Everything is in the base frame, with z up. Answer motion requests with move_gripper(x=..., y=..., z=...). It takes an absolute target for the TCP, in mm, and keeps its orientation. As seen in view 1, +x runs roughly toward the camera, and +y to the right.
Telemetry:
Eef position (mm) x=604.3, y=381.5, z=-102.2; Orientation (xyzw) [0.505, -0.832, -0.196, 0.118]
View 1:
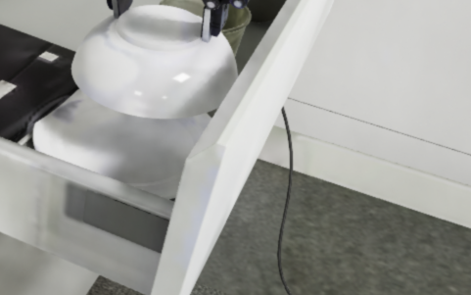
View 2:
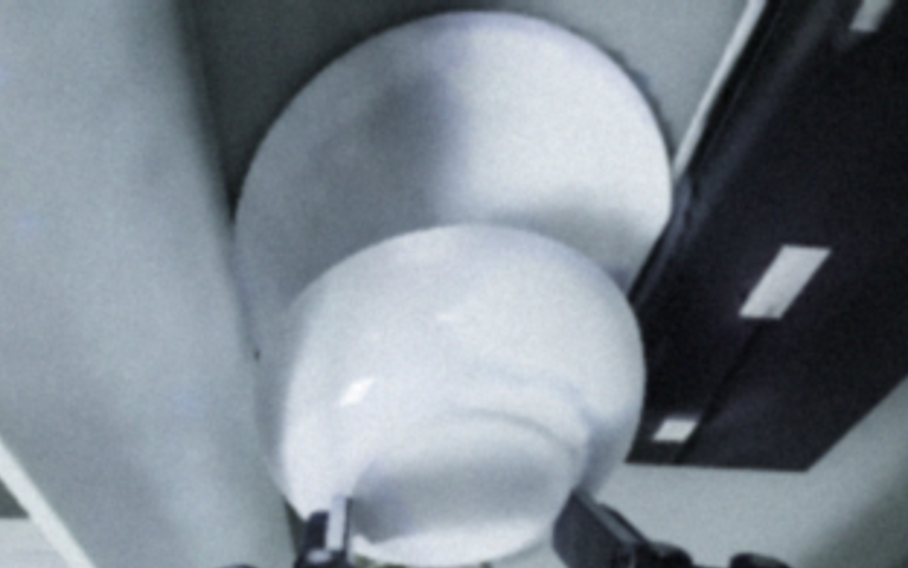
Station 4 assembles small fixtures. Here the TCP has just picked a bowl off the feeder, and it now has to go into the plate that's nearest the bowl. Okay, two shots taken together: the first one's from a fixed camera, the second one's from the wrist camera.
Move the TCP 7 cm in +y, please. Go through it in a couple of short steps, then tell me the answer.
Now at x=604.3, y=381.5, z=-102.2
Move by x=0.0, y=70.0, z=0.0
x: 604.3 + 0.0 = 604.3
y: 381.5 + 70.0 = 451.5
z: -102.2 + 0.0 = -102.2
So: move_gripper(x=604.3, y=451.5, z=-102.2)
